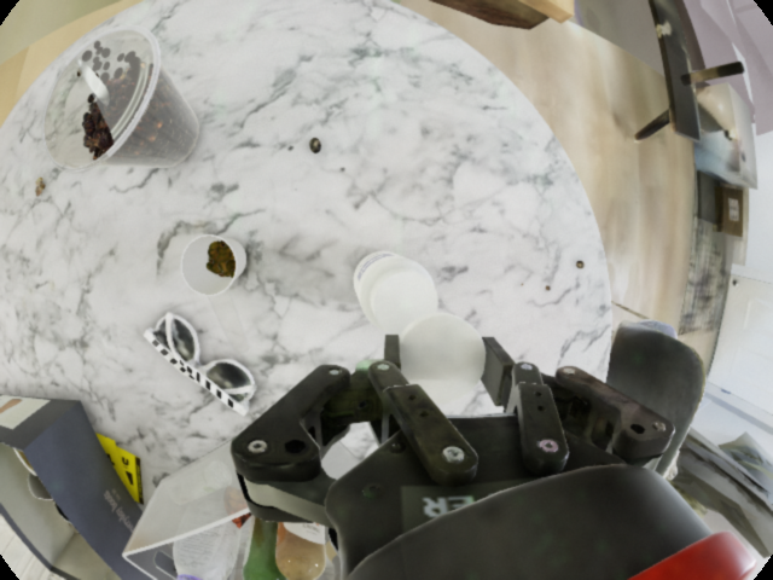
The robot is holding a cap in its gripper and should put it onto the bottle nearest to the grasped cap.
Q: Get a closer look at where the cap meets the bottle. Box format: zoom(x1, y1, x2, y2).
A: zoom(300, 250, 510, 460)
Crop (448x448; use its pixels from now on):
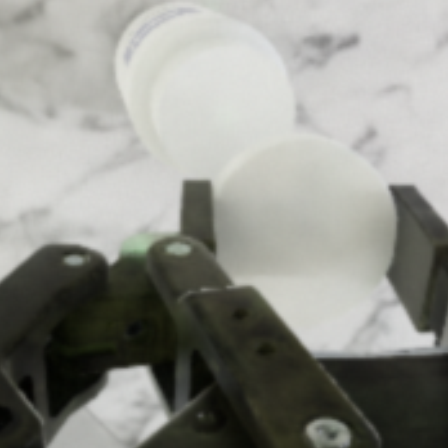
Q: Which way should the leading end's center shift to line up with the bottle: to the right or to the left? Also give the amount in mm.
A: Left, 9 mm
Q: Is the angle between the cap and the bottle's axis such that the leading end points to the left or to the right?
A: Right
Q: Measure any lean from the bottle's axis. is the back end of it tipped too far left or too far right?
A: left
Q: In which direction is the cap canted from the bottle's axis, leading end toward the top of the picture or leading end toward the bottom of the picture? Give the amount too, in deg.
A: Down, 9°
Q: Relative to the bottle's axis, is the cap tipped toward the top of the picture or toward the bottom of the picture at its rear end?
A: Up
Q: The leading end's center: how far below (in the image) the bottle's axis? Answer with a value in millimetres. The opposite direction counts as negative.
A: +21
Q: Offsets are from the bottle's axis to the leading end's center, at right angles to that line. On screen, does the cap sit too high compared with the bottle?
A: No
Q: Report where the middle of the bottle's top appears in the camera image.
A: [228, 115]
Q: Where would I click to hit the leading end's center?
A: [294, 224]
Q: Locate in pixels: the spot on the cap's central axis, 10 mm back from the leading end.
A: [301, 234]
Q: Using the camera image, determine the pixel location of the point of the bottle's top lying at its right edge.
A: [295, 112]
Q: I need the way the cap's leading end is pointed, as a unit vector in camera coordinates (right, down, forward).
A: [-0.01, -0.04, 1.00]
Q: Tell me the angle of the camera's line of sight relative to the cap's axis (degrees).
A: 17°
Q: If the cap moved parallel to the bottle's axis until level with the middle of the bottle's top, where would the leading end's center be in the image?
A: [258, 181]
